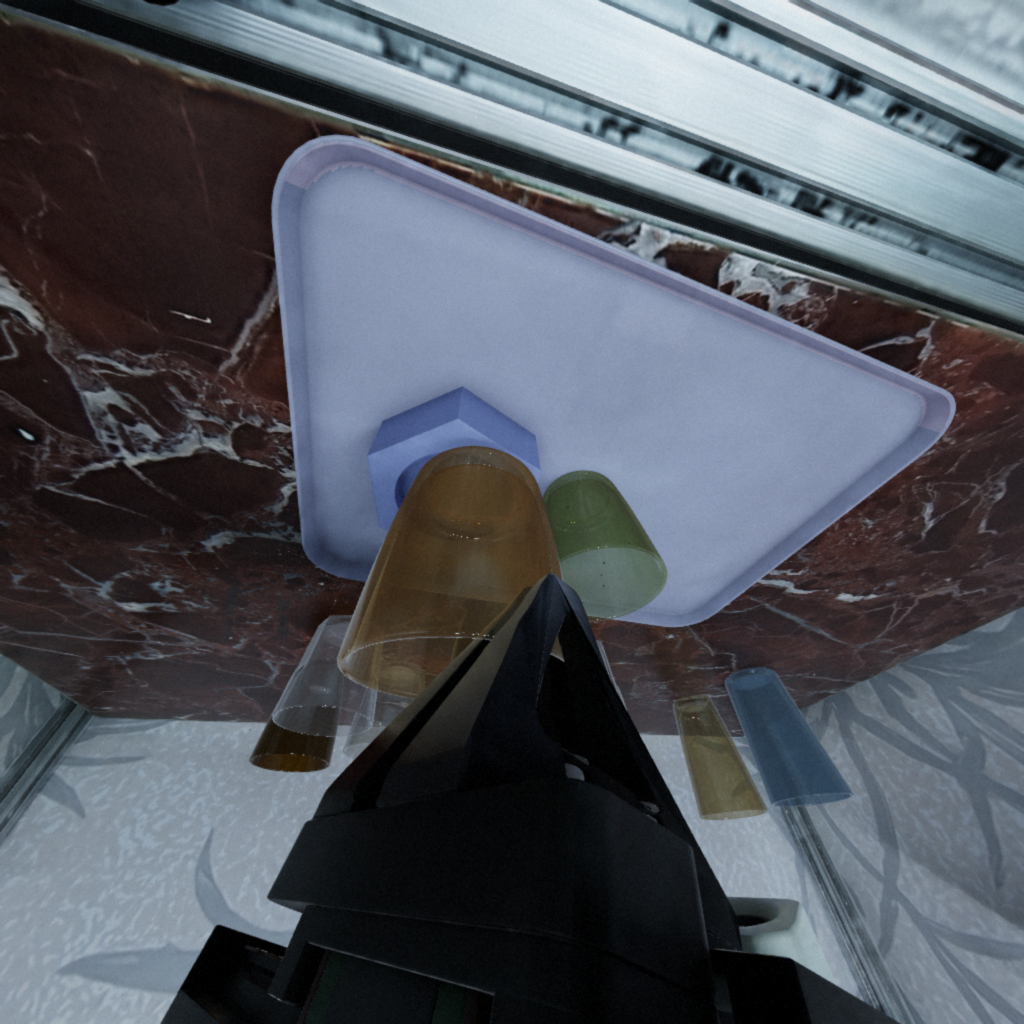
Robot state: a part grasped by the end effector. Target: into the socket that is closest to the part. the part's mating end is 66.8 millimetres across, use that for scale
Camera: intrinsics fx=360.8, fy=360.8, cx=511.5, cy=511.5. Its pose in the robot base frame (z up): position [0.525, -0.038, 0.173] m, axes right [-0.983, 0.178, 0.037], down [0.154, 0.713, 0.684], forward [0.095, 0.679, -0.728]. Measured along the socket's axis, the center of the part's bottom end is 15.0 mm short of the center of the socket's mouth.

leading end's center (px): (478, 488)
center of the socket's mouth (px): (455, 501)
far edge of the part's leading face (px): (474, 523)
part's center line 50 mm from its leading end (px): (470, 573)
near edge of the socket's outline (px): (458, 452)
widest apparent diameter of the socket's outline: 119 px
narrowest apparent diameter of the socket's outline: 88 px
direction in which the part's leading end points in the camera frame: [0.01, -0.77, 0.64]
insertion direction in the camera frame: [-0.04, -0.68, 0.73]
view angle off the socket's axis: 42°
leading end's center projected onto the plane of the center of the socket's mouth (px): (479, 471)
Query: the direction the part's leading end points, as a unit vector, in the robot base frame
[-0.06, -0.12, -0.99]
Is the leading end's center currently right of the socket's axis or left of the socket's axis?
right
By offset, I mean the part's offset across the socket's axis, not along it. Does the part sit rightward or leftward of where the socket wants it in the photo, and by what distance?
Rightward, 12.0 mm
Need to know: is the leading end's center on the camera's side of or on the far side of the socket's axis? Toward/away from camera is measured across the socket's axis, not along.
camera's side
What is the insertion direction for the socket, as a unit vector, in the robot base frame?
[0.00, 0.00, -1.00]
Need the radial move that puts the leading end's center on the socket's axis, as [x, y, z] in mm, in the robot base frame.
[19.0, 18.5, 0.0]
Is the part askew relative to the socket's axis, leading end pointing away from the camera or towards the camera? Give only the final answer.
towards
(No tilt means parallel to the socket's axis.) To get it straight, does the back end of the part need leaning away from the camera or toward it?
Toward the camera
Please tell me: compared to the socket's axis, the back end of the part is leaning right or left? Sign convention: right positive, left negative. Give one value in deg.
-1
